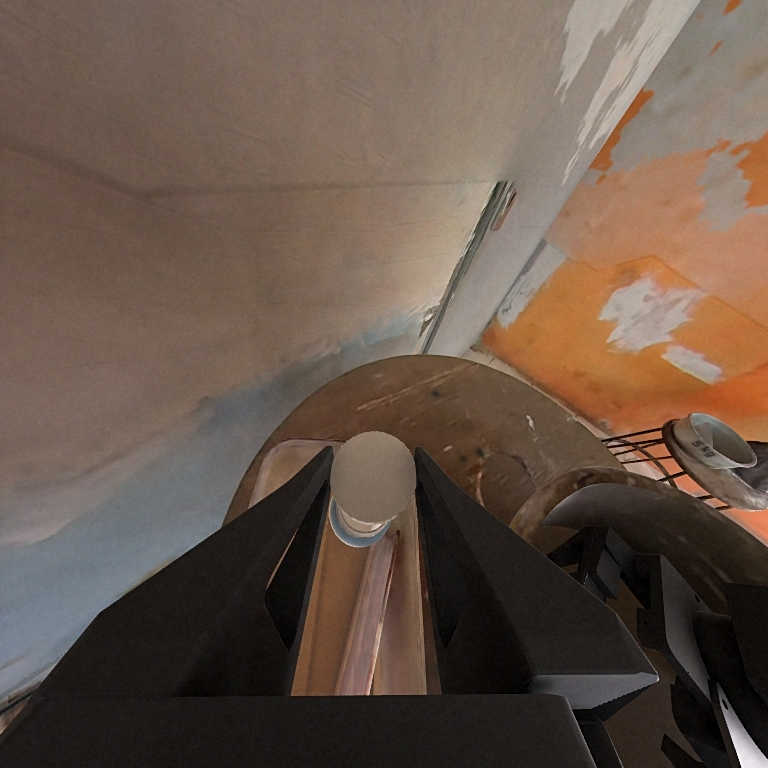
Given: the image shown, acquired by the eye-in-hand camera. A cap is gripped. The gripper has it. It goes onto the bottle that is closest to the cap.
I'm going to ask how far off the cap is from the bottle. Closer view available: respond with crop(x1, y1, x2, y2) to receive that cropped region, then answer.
crop(270, 420, 450, 600)
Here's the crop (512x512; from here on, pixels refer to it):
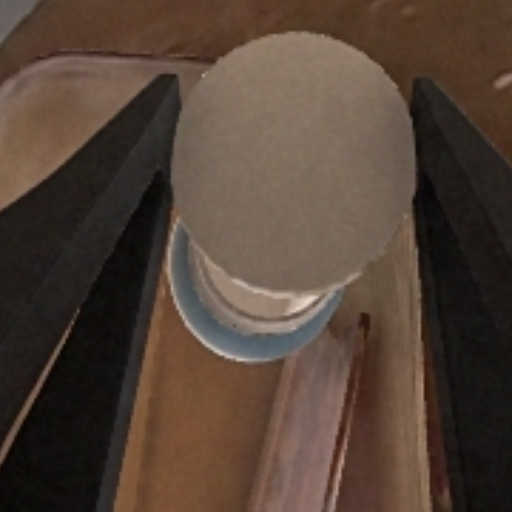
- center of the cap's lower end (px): (295, 166)
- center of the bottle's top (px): (274, 233)
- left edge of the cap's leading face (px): (181, 165)
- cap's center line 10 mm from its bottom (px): (294, 152)
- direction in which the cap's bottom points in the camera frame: [-0.03, 0.57, 0.82]
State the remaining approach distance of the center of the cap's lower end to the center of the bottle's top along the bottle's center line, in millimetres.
Unclear from nearly end-on: probably 33 to 50 mm. A look from the side would help.
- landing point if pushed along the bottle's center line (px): (275, 200)
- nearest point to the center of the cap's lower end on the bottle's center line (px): (295, 206)
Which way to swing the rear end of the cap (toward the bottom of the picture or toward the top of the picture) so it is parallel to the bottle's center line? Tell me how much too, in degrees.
0 deg
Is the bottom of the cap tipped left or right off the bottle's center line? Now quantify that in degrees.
right, 7 deg
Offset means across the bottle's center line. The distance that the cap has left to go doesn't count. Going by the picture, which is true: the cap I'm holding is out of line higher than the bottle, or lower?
higher
